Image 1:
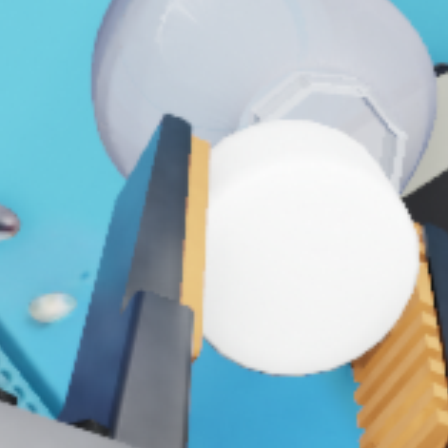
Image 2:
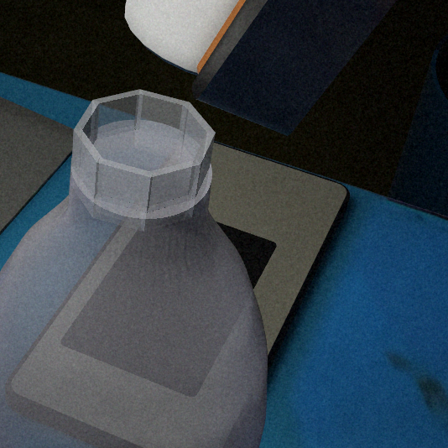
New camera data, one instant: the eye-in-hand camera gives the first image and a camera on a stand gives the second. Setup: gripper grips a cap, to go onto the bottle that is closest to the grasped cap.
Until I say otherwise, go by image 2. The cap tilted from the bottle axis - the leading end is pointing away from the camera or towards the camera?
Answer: Towards

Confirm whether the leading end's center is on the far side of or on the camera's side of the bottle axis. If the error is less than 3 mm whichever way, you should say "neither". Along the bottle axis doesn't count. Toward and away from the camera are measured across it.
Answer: Camera's side

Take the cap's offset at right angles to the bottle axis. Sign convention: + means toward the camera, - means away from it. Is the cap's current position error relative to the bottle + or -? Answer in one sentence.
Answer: The error is +.

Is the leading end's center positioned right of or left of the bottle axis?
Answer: Right

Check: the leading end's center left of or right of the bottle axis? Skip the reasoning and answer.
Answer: Right

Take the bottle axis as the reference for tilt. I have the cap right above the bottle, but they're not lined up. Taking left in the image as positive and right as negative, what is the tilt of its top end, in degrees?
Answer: -8°
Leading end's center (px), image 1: [282, 222]
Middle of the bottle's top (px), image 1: [330, 158]
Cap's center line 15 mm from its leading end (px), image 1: [301, 271]
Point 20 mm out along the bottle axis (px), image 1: [361, 187]
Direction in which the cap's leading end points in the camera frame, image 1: [-0.11, -0.41, 0.90]
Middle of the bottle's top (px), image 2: [145, 130]
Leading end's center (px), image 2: [219, 36]
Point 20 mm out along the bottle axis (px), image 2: [154, 31]
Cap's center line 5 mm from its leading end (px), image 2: [227, 7]
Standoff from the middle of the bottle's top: 25 mm
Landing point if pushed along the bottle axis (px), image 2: [201, 163]
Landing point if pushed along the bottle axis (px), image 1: [254, 183]

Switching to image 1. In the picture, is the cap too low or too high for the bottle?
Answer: It's too low in the picture.

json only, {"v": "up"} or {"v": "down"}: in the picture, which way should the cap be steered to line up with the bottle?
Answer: {"v": "up"}

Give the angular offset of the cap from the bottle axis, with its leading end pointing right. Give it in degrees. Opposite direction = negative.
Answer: +1

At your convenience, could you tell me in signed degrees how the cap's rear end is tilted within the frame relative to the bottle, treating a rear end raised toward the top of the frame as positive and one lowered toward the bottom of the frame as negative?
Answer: -10°

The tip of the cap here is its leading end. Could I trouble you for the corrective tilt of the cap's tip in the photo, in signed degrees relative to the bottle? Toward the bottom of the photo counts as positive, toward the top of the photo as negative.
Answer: +10°
